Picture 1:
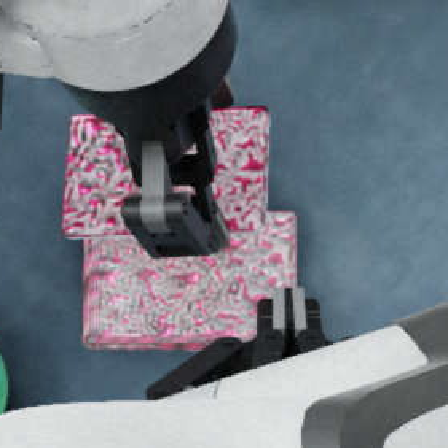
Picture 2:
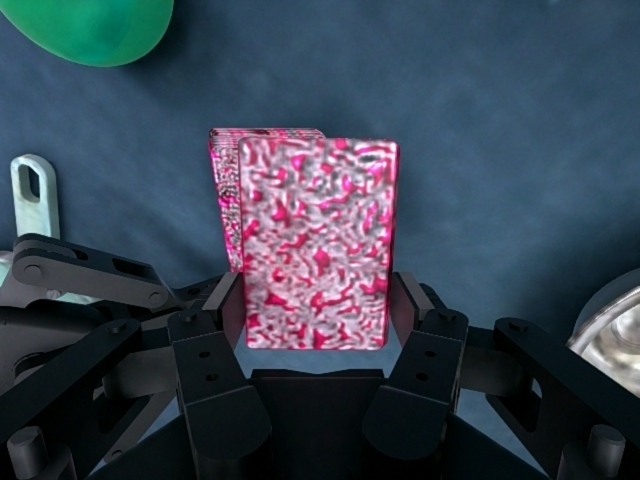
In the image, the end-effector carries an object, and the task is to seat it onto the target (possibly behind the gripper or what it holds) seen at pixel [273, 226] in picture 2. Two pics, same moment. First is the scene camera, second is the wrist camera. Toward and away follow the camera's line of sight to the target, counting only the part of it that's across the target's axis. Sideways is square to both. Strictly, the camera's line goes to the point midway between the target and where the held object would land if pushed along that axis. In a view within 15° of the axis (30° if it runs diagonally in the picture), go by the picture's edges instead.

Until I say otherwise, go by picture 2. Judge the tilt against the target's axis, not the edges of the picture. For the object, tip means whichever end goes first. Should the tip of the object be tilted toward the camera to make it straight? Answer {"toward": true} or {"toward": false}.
{"toward": true}
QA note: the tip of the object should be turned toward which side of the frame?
Right
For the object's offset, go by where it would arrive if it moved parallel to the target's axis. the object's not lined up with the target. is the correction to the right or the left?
to the left
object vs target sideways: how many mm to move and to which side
25.1 mm, left
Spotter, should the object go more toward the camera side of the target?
No
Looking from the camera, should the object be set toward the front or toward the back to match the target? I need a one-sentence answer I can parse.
It should be set toward the back.
